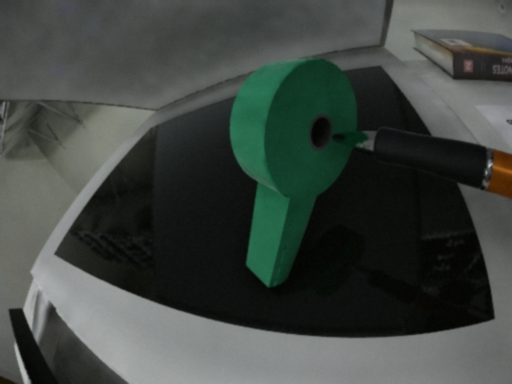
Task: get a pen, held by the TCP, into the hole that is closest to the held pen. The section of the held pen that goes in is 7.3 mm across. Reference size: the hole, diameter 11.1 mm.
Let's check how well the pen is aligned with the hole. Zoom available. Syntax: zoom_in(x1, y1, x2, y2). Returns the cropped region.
zoom_in(290, 70, 430, 210)
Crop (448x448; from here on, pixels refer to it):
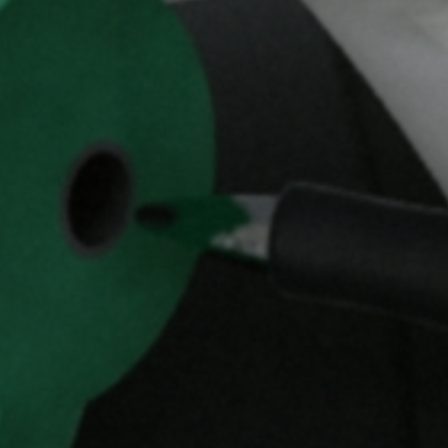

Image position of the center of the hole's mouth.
x=100, y=200

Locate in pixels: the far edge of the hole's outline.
x=127, y=207

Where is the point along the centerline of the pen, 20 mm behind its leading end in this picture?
x=302, y=240

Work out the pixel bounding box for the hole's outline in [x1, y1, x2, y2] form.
[68, 151, 129, 247]

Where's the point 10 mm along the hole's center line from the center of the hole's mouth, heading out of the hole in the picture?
x=173, y=219

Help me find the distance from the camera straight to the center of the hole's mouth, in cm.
8.3 cm

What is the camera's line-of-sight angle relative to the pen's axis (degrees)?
60

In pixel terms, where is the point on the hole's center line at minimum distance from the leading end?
x=116, y=204

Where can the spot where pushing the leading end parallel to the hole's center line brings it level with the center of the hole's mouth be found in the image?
x=123, y=210

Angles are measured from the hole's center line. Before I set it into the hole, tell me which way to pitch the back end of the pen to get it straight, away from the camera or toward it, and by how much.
Toward the camera by 3°

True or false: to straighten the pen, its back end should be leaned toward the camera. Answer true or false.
true

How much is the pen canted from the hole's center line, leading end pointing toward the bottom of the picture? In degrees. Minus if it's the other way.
6

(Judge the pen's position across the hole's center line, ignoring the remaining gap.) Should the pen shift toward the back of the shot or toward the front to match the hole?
Toward the front

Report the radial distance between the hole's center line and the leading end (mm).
5
